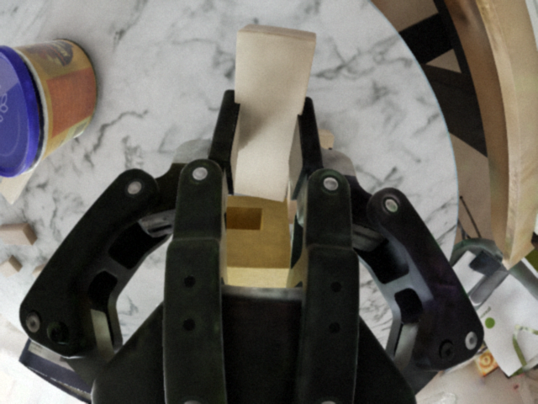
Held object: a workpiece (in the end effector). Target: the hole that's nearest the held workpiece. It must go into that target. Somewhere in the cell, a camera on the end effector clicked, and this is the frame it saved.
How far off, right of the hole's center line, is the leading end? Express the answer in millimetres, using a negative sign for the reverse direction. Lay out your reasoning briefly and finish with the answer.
Leading end at (261, 187), hole at (240, 217)
Gap along the axis ≈ 25.5 mm
Pushed straight in, it lands at (258, 217)
Its miss has a component of 18.1 px right
Scale that way ≈ 1.74 px/mm
Offset = 18.1 / 1.74 = 10.4 mm
=> 10.4
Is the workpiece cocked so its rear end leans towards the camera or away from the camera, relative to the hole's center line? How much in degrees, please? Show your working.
If it were straight, the workpiece would be seen about 43° from end-on
It's seen about 44° from end-on
Its rear end leans 44 - 43 = 1° away from the camera, so its leading end points towards the camera
=> Away, 1 degree
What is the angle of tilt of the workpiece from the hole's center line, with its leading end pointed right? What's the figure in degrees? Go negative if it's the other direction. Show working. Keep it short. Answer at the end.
Leading end at (261, 187)
50 mm back along its center line: (271, 95)
If it were straight, that would be at (270, 96)
The difference has a component of 0.9 px right
At about 2.68 px/mm, that's 0.9 / 2.68 = 0.3 mm
Its rear end leans asin(0.3 / 50) = 0° that way
=> 0
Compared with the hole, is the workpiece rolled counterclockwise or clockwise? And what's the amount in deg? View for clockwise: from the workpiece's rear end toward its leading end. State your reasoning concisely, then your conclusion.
Across its leading end, its midline runs from (237, 182) to (285, 191)
Matched to the hole, that would run from (236, 186) to (285, 188)
So it's rolled about 11° clockwise
=> Clockwise, 11 degrees
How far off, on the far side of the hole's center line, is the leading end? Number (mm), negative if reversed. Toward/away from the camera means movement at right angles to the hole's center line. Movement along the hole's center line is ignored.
1.1
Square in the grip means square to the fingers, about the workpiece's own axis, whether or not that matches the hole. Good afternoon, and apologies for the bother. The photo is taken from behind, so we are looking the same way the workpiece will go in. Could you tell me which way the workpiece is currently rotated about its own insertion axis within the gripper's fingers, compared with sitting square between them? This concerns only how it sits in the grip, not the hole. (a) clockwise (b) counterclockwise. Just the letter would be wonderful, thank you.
a
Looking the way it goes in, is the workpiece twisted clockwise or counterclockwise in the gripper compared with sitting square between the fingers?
It's twisted clockwise in the gripper.
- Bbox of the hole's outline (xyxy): [216, 206, 262, 230]
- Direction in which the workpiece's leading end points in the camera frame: [-0.10, 0.64, 0.76]
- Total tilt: 1 degree
